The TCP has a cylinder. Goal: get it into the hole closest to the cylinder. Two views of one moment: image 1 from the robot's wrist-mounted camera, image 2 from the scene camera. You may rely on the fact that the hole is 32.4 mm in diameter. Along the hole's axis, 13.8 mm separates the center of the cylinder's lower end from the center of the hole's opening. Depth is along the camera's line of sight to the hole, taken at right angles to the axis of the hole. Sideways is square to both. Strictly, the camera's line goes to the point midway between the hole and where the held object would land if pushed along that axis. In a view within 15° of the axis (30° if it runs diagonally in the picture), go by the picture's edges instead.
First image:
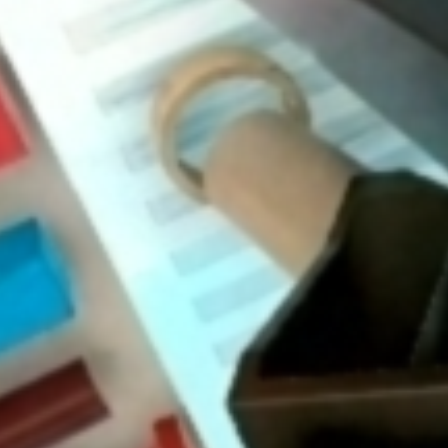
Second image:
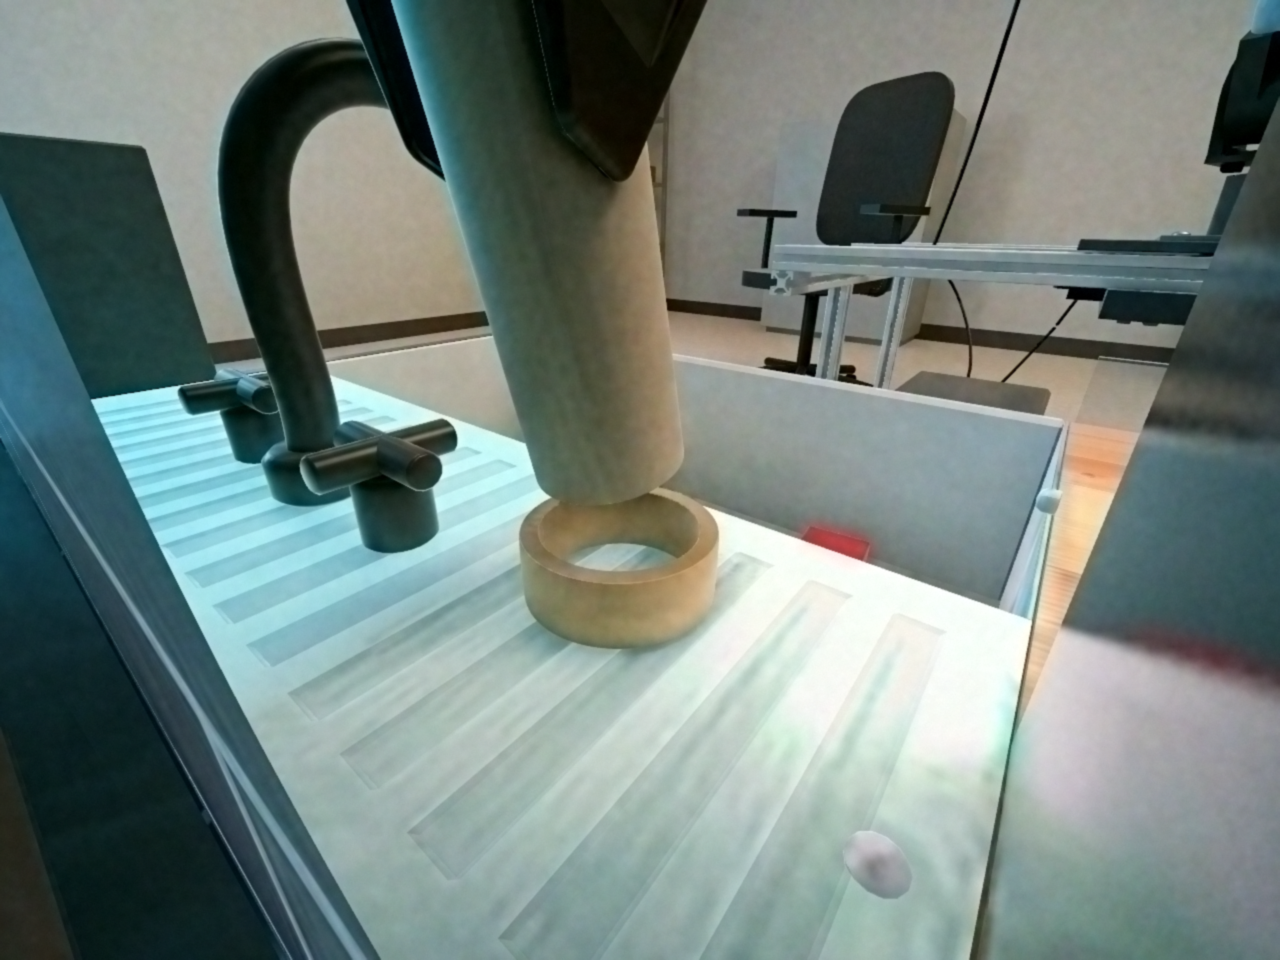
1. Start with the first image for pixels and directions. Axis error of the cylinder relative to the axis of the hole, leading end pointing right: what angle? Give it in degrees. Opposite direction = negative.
-12
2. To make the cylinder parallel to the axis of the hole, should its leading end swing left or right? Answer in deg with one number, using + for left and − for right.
-12
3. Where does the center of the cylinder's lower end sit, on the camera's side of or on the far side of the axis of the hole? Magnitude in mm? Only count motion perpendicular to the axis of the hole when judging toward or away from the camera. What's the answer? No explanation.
Far side, 1.9 mm
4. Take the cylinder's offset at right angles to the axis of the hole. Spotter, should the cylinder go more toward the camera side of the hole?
Yes
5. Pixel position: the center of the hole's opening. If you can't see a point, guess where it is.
x=237, y=138
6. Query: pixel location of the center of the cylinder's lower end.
x=256, y=165
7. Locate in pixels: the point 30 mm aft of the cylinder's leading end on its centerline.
x=318, y=213
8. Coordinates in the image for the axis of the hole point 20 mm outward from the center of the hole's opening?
x=257, y=171
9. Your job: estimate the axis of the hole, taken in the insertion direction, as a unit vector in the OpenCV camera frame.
[-0.32, -0.41, 0.85]
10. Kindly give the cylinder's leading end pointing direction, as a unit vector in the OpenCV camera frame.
[-0.52, -0.34, 0.78]
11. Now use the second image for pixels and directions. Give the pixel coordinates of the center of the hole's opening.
x=619, y=524
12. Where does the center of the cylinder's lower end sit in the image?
x=610, y=461
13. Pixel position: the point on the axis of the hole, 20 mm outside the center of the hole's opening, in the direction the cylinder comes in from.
x=619, y=432
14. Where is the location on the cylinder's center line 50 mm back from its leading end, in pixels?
x=548, y=169
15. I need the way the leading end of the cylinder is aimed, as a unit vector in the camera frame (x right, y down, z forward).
[0.15, 0.83, 0.54]
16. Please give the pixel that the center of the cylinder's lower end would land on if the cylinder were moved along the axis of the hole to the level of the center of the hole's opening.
x=610, y=523
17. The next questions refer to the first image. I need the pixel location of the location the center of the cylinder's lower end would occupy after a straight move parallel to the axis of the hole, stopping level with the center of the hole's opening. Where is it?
x=242, y=143
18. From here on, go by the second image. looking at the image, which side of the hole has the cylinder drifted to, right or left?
left
